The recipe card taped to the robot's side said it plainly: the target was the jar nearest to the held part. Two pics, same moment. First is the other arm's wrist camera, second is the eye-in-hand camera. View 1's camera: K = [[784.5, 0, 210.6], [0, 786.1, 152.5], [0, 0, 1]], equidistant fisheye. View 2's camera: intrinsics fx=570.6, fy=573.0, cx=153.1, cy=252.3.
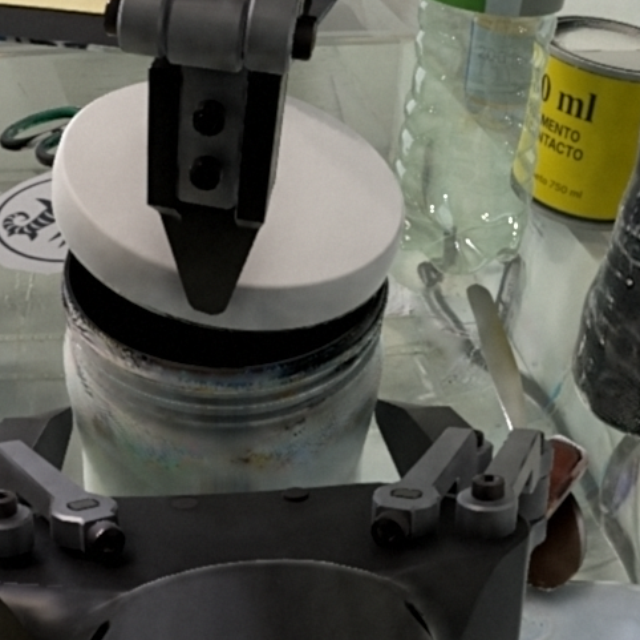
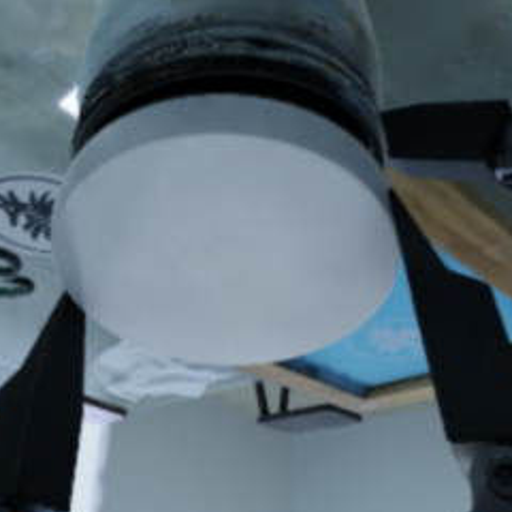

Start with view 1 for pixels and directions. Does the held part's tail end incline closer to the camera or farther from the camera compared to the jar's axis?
Closer

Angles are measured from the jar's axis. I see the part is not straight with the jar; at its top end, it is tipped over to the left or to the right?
It is tipped to the right.

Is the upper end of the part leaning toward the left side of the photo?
No

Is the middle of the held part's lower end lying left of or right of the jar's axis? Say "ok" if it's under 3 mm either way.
ok

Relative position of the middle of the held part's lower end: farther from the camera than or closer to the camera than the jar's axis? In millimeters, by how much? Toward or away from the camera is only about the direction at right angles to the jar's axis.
0.5 mm farther
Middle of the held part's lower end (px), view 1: (226, 204)
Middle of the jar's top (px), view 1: (224, 258)
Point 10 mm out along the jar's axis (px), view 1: (224, 226)
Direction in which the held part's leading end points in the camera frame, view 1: [-0.17, 0.82, 0.55]
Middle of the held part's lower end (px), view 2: (219, 238)
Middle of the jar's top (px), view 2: (223, 190)
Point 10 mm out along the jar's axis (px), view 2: (222, 219)
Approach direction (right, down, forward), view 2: [0.08, -0.85, 0.52]
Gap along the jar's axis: 16.1 mm
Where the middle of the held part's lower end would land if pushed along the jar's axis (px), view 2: (220, 190)
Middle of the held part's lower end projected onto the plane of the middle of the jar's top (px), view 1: (226, 256)
